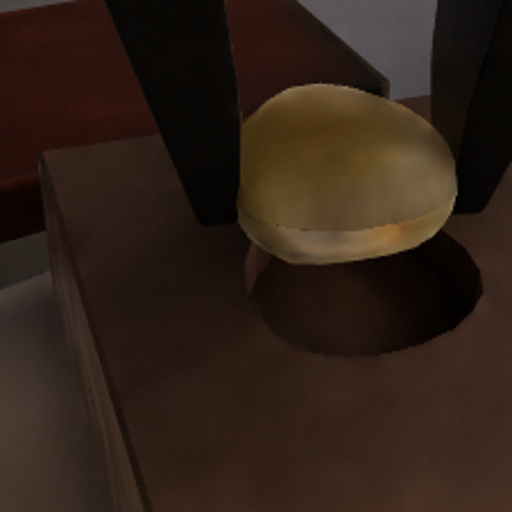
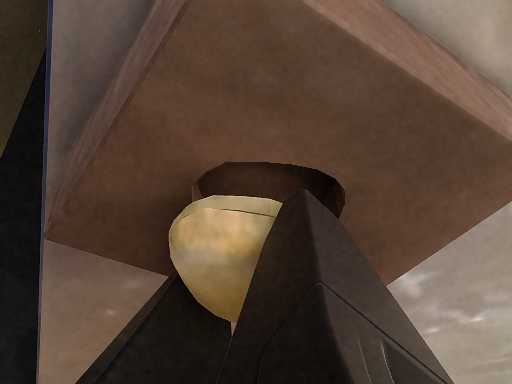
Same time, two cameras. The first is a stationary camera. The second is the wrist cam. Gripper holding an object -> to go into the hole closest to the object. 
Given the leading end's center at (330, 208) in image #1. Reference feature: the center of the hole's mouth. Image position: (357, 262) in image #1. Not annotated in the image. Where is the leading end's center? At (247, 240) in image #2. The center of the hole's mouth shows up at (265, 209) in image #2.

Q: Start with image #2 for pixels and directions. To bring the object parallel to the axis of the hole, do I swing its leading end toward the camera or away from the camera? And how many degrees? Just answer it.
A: Toward, 7°
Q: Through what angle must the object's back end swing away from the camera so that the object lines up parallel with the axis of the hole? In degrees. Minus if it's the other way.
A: +7
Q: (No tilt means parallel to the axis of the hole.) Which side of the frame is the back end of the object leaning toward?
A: Left
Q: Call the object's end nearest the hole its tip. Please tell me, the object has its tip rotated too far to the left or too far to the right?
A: Too far to the right.
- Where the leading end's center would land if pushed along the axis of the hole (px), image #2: (245, 212)
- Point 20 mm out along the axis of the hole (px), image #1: (370, 121)
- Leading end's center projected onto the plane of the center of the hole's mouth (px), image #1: (327, 252)
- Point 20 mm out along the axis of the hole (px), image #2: (275, 302)
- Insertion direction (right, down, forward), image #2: [-0.07, -0.73, 0.68]
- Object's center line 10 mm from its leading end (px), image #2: (244, 283)
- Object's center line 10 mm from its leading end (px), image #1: (333, 130)
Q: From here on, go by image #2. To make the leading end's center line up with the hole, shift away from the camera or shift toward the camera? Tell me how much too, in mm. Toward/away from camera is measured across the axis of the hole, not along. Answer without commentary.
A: Toward, 0.4 mm
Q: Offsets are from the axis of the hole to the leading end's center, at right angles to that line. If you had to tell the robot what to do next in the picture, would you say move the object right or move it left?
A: I'd say move it right.
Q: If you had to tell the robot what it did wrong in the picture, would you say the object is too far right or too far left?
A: I'd say it's too far left.
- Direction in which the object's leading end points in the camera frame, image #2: [0.04, -0.64, 0.76]
